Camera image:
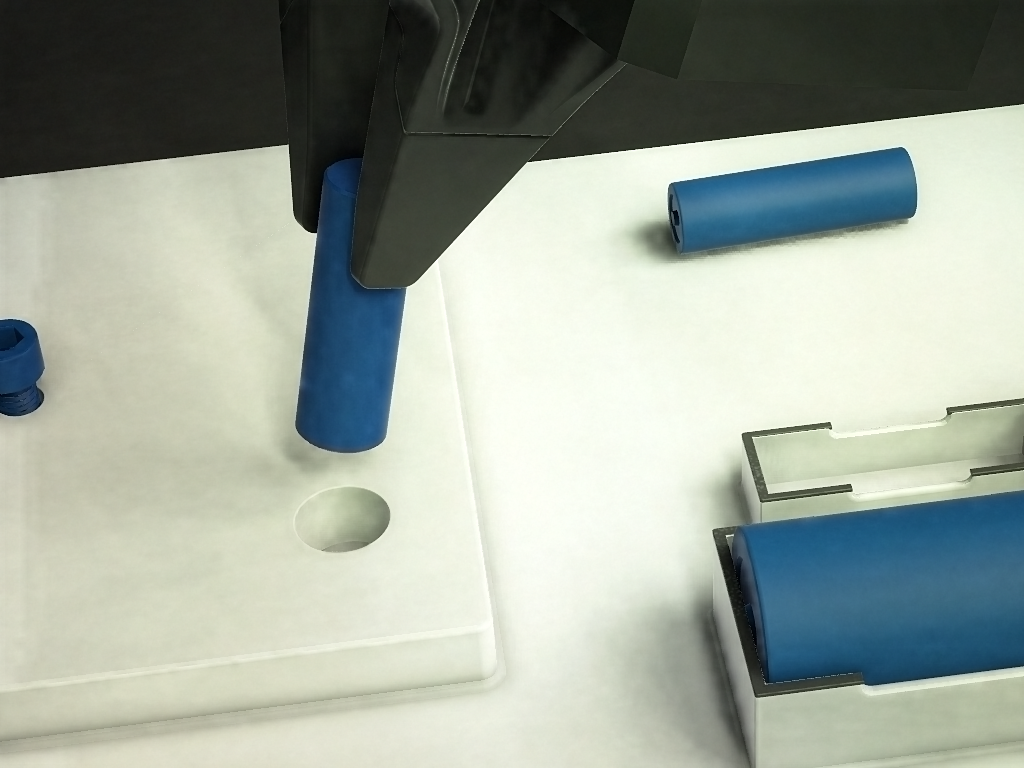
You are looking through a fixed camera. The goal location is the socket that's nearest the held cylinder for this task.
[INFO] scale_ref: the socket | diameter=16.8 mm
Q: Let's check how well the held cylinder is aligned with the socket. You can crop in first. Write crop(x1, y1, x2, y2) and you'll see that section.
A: crop(70, 230, 540, 700)
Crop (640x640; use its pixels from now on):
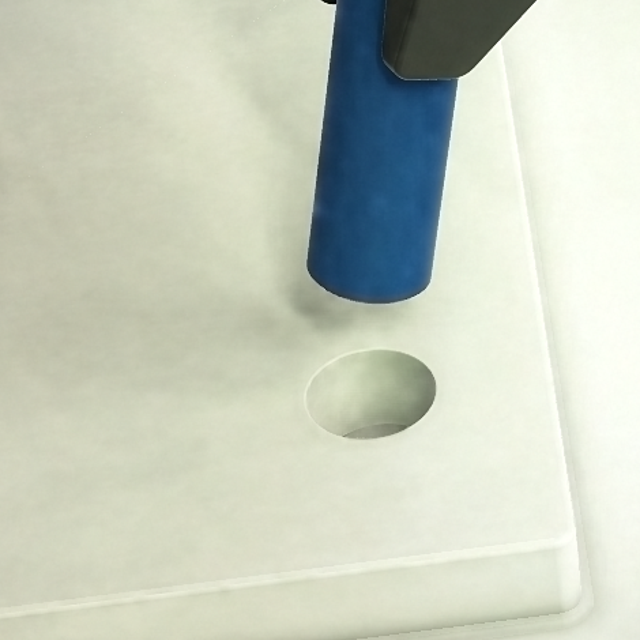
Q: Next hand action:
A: Tilt the held cylinder's tail end 13.0° left and 8.7° toward the camera, pivoting on its leading end. Move the held cylinder 1.9 mm left and 7.7 mm toward the camera. Then push it straight in.
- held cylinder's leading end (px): [368, 272]
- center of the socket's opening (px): [370, 392]
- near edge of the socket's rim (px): [376, 437]
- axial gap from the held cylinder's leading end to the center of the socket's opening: 13.7 mm
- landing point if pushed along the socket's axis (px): [379, 350]
